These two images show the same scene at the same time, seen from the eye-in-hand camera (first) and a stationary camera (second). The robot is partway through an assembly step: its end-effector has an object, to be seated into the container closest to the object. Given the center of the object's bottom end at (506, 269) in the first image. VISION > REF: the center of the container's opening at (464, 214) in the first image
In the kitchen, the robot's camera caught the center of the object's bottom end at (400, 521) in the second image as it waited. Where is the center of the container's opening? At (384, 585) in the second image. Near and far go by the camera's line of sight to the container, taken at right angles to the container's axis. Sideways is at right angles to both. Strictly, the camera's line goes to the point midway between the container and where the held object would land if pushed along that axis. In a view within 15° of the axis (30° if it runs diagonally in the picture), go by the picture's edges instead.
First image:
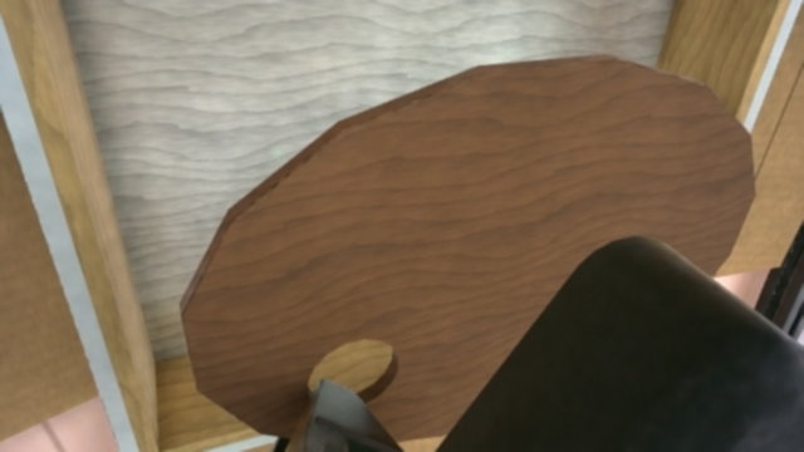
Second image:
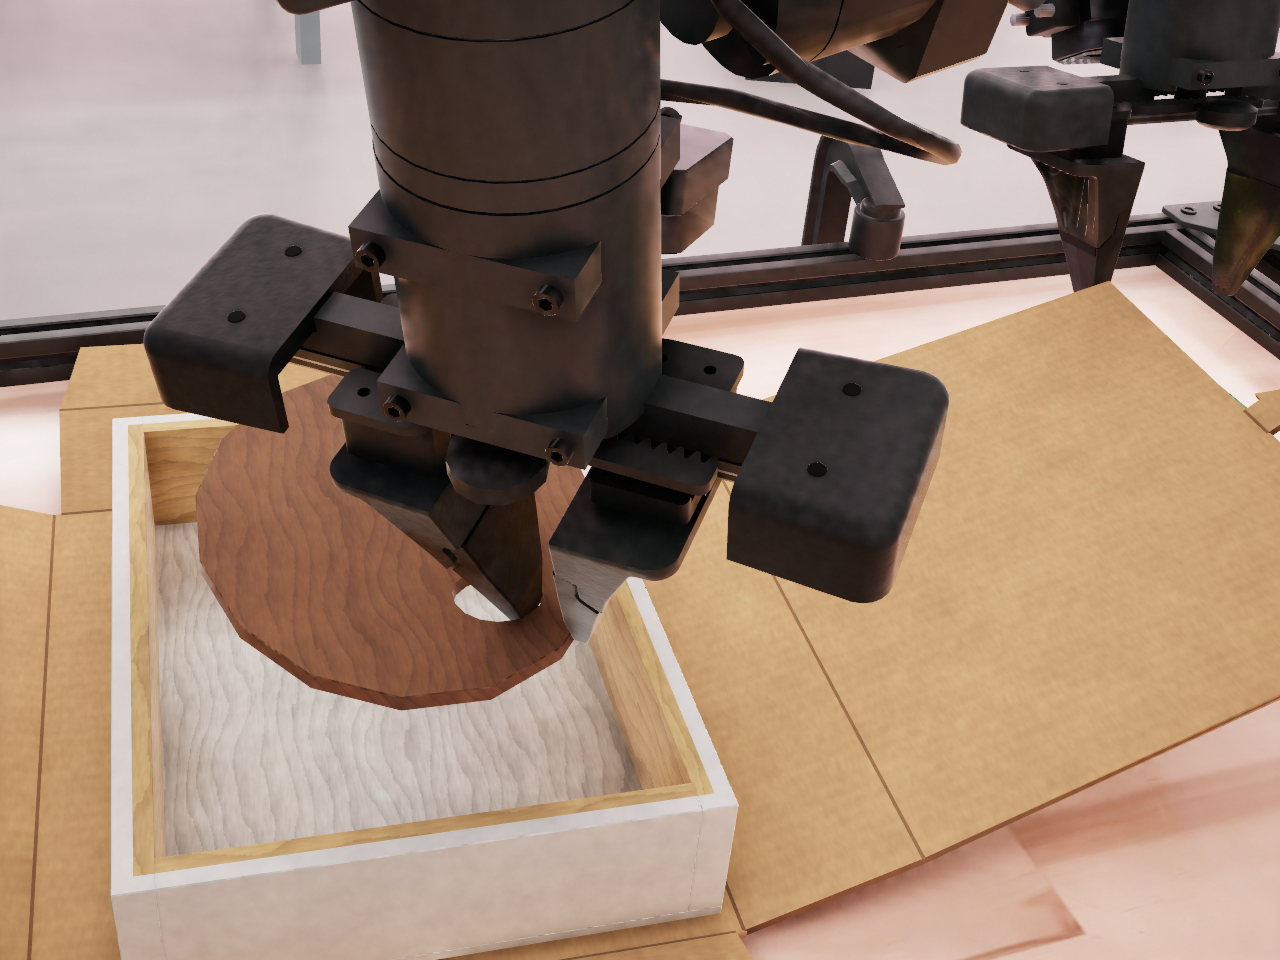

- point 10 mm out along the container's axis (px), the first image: (480, 232)
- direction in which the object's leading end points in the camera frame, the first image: [-0.38, -0.52, 0.77]
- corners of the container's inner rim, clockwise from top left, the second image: (142, 431), (539, 402), (692, 783), (153, 859)
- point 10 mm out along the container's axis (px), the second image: (383, 559)
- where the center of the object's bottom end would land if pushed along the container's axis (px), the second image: (401, 578)
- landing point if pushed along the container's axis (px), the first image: (471, 228)

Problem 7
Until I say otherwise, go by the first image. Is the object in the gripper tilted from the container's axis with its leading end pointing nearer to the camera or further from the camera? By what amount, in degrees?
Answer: 0.8° nearer

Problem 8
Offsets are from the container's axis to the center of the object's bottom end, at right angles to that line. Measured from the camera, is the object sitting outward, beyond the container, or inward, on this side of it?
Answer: Outward

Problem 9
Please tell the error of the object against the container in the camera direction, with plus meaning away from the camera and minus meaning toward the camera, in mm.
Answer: +6 mm

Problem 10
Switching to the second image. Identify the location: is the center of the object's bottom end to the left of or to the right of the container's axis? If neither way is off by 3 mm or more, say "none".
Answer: right

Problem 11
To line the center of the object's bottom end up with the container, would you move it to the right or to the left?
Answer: left
